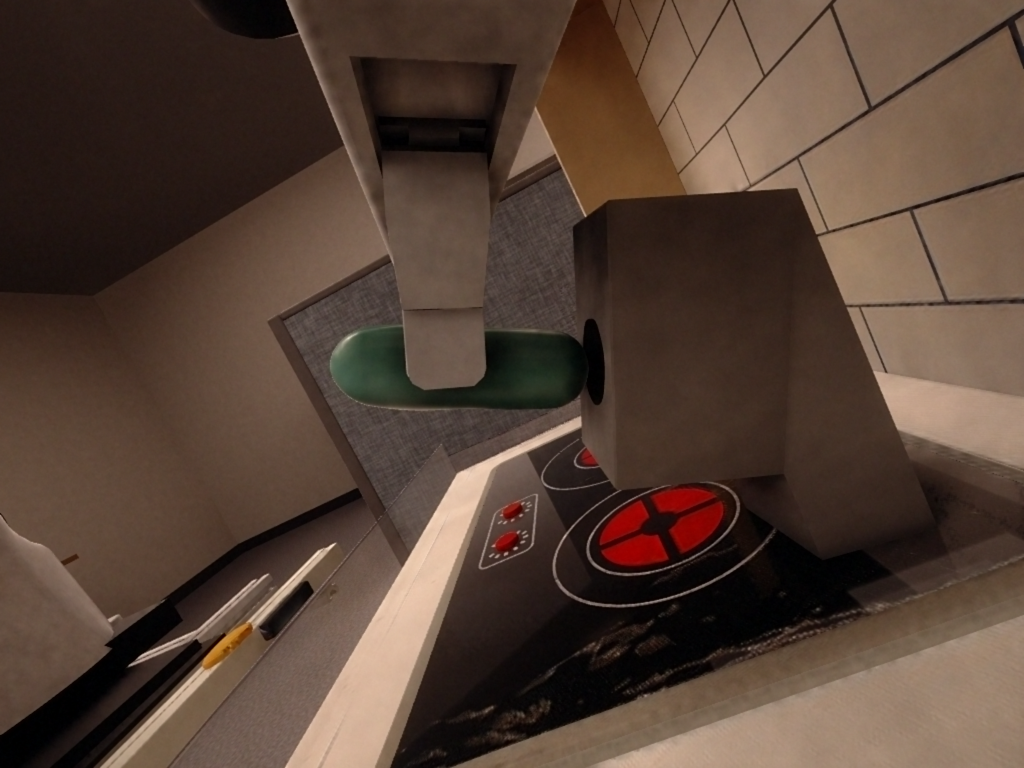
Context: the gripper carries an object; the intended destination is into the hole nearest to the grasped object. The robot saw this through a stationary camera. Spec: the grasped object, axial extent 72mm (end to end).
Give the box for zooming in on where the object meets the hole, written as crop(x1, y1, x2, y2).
crop(350, 190, 700, 540)
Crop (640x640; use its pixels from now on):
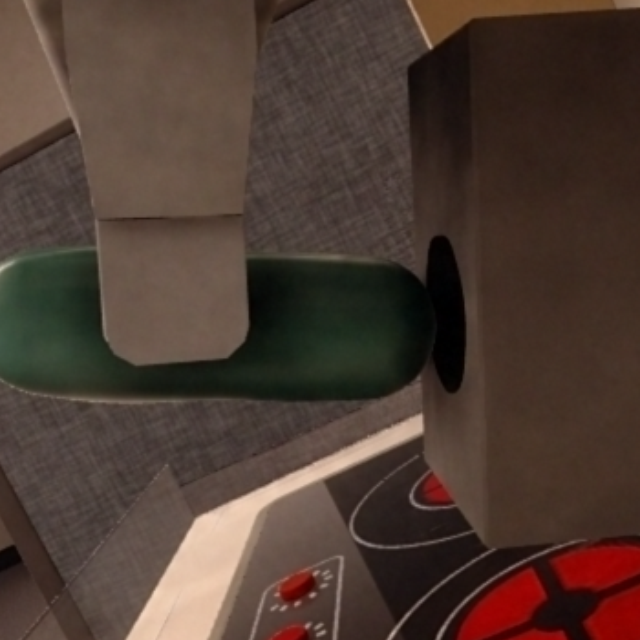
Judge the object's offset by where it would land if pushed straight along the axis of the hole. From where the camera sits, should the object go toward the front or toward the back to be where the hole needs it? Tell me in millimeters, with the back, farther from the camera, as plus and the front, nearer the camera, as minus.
-4 mm
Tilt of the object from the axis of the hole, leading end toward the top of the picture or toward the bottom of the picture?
down
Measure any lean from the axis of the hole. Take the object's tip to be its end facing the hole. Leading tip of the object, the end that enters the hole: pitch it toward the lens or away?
Toward the lens
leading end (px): (432, 327)
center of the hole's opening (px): (444, 312)
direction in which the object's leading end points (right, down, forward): [0.99, 0.01, 0.16]
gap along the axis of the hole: 1 mm
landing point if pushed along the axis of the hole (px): (439, 327)
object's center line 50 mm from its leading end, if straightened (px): (122, 353)
